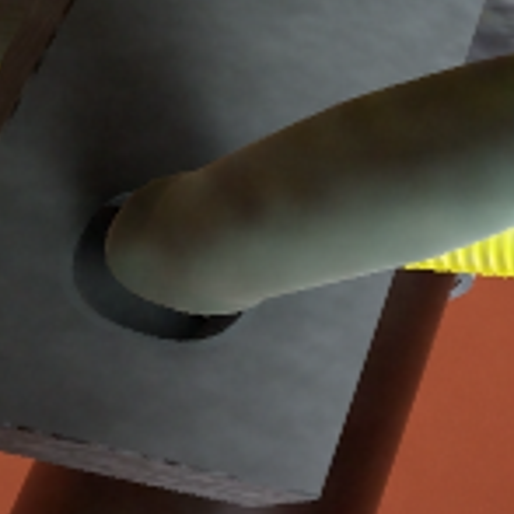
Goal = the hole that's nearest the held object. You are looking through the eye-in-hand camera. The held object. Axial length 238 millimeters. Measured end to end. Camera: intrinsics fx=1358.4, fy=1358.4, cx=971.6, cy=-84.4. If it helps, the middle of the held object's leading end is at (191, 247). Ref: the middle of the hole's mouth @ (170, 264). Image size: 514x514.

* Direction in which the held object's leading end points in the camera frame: [-0.70, 0.27, 0.66]
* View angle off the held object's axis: 17°
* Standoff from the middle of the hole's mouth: 8.9 mm
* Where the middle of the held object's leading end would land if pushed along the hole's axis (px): (167, 256)
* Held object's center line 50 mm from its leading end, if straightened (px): (348, 191)
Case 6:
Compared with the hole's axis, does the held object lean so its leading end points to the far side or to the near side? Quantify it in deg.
Far side, 7°
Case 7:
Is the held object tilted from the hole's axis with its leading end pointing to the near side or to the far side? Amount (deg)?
Far side, 7°
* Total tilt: 7°
